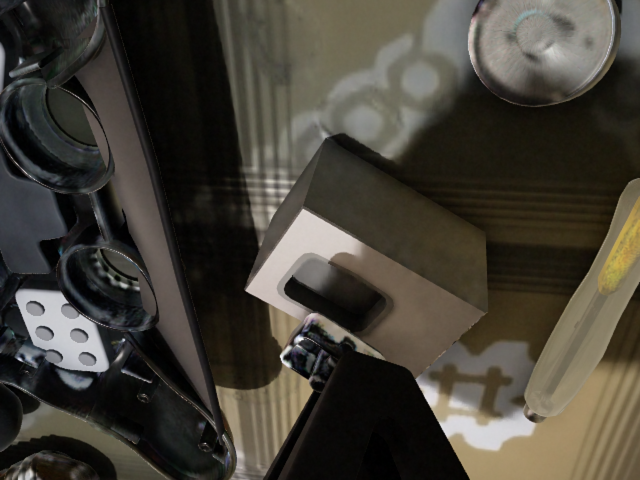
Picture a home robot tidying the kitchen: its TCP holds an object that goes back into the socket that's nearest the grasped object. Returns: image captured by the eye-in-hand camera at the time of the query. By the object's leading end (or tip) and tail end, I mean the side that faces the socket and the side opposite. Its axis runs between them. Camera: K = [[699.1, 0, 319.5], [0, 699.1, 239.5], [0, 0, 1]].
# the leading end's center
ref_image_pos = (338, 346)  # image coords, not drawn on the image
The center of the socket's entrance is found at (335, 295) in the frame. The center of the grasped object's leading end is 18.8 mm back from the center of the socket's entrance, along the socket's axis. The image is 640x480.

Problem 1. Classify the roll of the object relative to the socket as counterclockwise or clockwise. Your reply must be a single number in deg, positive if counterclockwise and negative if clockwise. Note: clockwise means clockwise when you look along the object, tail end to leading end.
0
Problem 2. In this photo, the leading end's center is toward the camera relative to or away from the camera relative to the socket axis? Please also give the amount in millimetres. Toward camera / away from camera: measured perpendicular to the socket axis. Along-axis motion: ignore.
Toward, 3.5 mm
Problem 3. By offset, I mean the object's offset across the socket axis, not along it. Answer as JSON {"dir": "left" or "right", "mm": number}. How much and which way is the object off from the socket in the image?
{"dir": "right", "mm": 3.0}
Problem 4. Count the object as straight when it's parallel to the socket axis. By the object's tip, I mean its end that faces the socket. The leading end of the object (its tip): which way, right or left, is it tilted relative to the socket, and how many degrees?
Right, 7°
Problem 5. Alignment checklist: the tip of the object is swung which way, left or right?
right
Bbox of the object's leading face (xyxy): [291, 310, 387, 380]
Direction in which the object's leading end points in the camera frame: [0.28, -0.56, 0.78]
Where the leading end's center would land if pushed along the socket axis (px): (351, 287)
